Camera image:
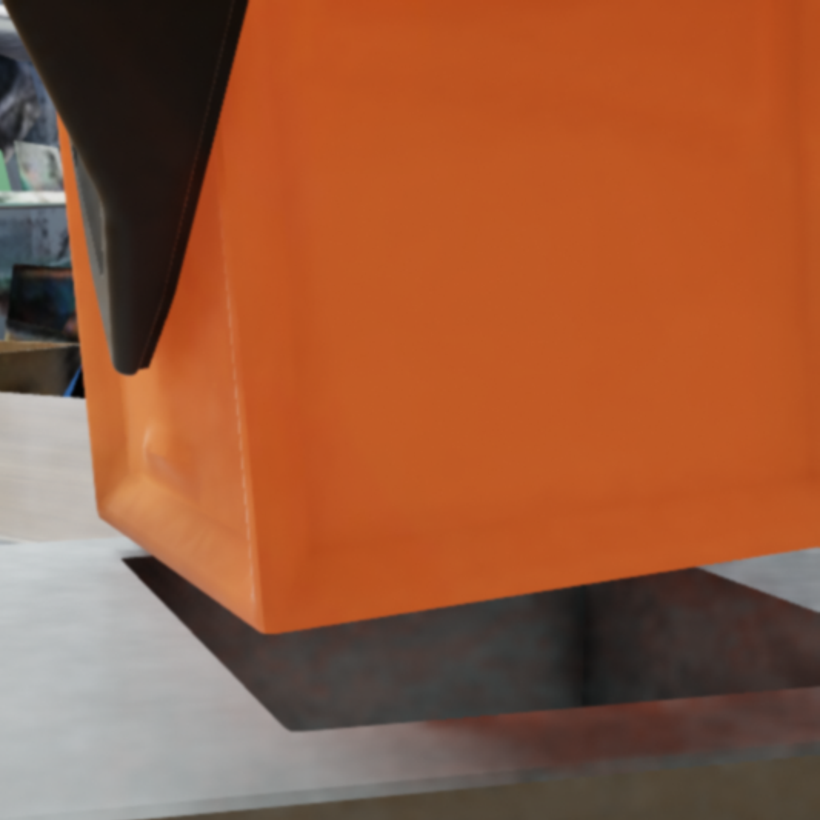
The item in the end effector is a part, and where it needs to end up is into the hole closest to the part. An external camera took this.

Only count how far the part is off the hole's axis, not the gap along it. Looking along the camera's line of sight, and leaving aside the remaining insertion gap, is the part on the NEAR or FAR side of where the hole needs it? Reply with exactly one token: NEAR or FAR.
FAR
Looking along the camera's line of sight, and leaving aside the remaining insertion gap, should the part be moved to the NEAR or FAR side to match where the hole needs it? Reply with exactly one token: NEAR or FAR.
NEAR
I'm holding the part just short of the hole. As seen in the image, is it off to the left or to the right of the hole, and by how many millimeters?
To the left, 3.9 mm
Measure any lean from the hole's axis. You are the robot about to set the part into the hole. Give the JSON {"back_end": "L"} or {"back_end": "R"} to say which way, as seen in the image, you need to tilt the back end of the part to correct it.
{"back_end": "R"}
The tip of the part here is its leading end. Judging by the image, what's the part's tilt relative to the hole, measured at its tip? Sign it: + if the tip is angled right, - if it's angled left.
4°
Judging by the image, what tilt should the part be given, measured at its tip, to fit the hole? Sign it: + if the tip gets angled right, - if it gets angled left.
-4°
